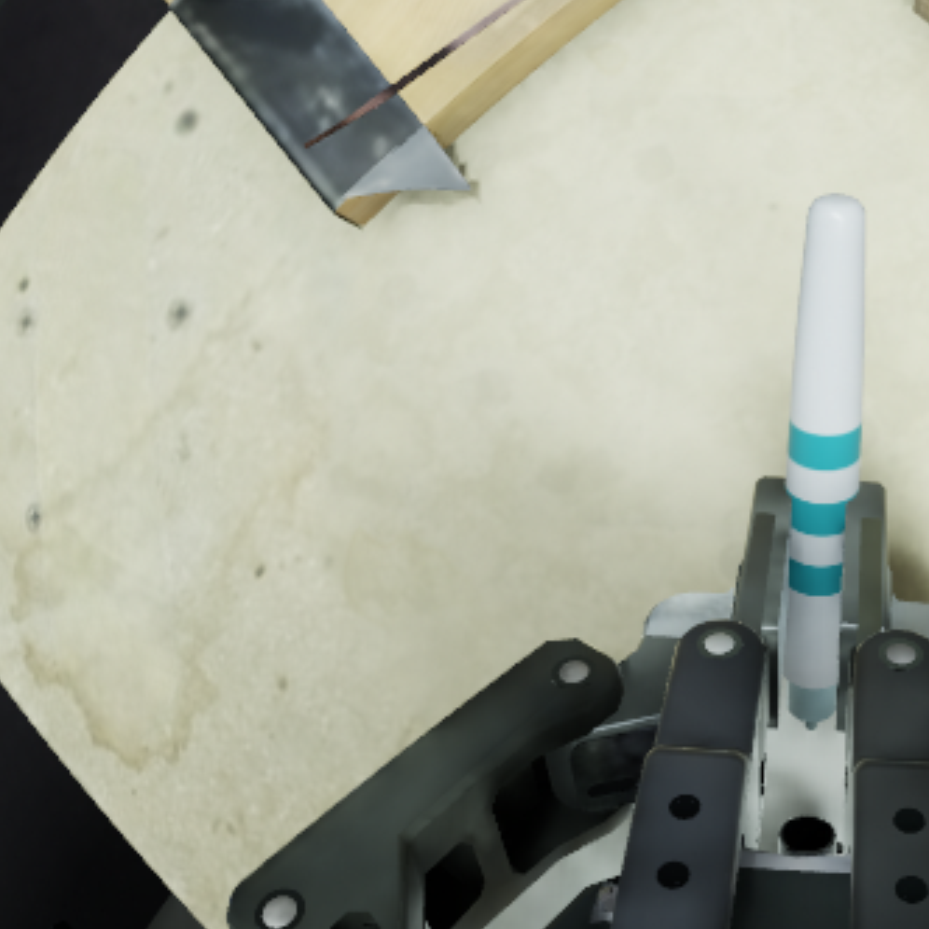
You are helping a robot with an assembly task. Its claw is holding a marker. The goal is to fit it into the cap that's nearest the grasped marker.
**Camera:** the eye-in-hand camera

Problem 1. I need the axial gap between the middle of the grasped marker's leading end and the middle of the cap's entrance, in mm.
30
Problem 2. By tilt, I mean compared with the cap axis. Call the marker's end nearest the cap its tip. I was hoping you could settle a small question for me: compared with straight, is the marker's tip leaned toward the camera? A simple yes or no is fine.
No
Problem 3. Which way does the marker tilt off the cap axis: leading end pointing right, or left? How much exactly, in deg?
0.8° left
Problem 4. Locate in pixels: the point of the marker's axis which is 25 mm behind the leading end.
(814, 630)
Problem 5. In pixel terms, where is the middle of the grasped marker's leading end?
(811, 728)
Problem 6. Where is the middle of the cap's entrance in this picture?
(807, 834)
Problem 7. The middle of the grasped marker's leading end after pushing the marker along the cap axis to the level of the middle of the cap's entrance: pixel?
(809, 843)
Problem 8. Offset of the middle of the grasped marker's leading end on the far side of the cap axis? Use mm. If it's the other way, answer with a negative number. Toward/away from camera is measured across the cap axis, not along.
-3
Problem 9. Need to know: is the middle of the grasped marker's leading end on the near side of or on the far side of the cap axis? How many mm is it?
3 mm to the near side
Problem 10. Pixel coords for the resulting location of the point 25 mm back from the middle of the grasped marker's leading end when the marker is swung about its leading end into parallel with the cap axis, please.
(813, 616)
